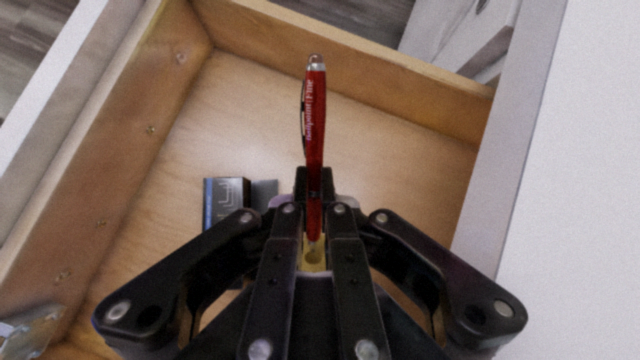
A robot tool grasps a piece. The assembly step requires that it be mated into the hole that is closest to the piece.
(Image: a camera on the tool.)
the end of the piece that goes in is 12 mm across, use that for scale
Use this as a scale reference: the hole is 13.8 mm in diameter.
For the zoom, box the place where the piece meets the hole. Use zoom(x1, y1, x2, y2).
zoom(270, 190, 370, 290)
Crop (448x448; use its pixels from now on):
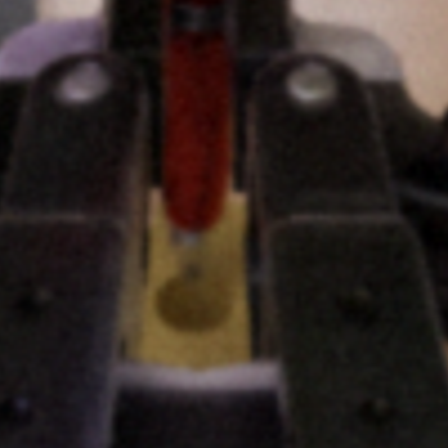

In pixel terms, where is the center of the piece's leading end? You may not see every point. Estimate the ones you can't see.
(193, 281)

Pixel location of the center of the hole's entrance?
(194, 301)

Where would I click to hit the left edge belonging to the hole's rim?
(153, 300)

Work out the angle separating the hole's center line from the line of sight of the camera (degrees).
44 degrees

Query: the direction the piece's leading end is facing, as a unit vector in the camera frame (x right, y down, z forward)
[-0.02, 0.90, 0.43]

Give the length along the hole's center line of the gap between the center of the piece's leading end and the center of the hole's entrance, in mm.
1.2 mm

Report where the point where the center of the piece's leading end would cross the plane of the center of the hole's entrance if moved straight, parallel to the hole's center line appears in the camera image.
(193, 287)

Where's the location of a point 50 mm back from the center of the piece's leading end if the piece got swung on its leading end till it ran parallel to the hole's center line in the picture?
(200, 31)

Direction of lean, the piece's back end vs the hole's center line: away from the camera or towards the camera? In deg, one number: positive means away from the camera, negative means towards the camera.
+1

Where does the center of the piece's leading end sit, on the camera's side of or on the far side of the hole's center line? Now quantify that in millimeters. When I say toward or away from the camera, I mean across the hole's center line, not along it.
far side, 3.4 mm
